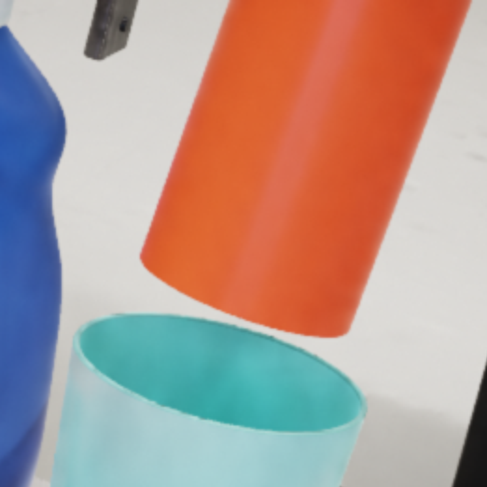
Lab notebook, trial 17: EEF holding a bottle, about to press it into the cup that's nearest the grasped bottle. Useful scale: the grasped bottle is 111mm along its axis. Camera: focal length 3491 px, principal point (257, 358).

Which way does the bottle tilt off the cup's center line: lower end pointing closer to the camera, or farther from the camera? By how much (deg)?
closer, 5°

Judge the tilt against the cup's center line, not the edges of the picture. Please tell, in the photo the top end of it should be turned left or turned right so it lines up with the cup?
left

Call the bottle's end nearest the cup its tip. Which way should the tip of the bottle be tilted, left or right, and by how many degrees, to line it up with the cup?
Right, 5 degrees

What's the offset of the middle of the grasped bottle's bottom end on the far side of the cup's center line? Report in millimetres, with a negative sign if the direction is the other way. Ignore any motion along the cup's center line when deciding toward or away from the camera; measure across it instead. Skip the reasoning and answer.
-3.8

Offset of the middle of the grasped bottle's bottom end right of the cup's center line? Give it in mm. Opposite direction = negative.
+0.5

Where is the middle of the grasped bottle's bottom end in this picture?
(244, 294)

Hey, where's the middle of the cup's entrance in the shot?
(220, 371)

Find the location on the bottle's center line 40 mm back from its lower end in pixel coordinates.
(331, 54)

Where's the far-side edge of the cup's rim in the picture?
(232, 326)

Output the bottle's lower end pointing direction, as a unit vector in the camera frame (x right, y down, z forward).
[-0.33, 0.91, 0.25]

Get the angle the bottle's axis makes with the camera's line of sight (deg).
77°

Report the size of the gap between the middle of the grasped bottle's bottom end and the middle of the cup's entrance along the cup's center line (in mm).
14.6 mm

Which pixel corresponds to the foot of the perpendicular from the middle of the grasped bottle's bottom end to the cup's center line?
(242, 286)

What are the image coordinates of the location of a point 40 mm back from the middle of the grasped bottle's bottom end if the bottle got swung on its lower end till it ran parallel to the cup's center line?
(307, 51)

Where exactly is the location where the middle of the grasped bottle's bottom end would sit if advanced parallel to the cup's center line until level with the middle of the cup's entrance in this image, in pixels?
(222, 380)

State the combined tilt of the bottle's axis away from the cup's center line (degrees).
7°
